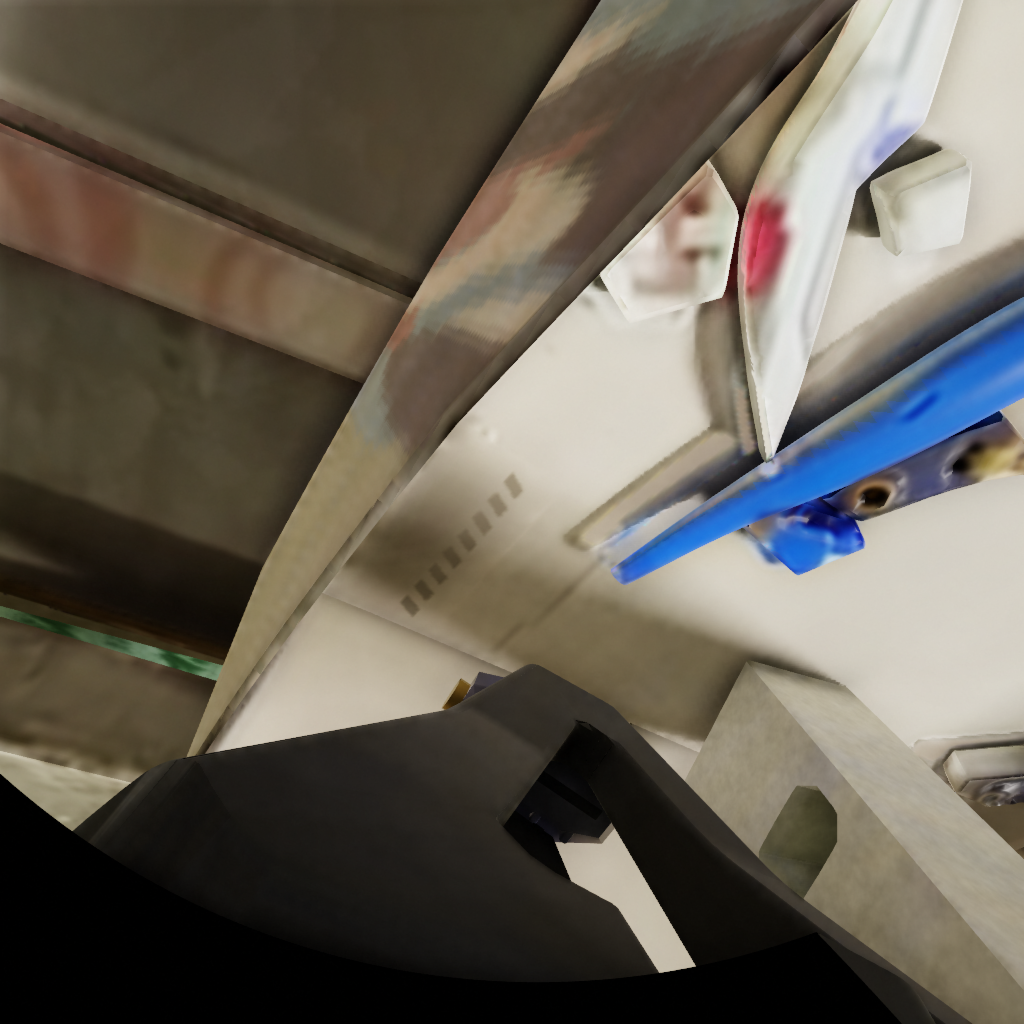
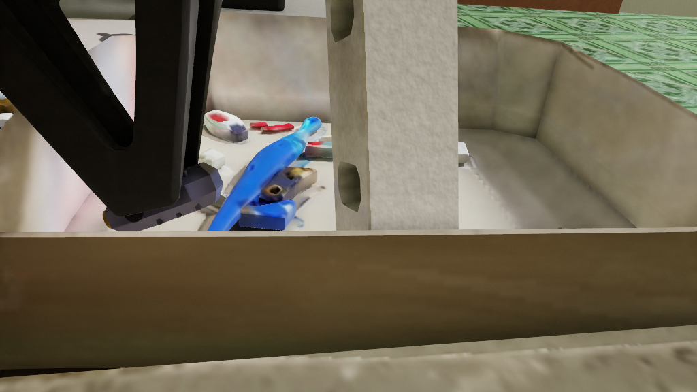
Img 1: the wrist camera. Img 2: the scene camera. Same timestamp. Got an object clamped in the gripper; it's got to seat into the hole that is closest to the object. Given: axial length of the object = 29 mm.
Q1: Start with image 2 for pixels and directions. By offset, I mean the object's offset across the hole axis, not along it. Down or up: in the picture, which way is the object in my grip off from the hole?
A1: up
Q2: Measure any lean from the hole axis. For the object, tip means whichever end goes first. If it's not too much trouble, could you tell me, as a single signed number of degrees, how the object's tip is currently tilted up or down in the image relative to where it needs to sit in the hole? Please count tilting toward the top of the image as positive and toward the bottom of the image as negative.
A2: +16°
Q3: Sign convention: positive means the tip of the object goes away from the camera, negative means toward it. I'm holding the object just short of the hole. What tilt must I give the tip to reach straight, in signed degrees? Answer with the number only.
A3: 15
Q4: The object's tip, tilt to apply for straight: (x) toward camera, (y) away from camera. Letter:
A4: y
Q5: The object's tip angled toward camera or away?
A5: toward
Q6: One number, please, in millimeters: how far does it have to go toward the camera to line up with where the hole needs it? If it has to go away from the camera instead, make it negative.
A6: +3 mm
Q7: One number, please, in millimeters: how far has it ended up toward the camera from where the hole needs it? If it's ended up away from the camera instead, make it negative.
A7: -3 mm
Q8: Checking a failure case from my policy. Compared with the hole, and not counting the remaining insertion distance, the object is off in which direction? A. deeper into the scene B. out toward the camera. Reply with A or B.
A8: A
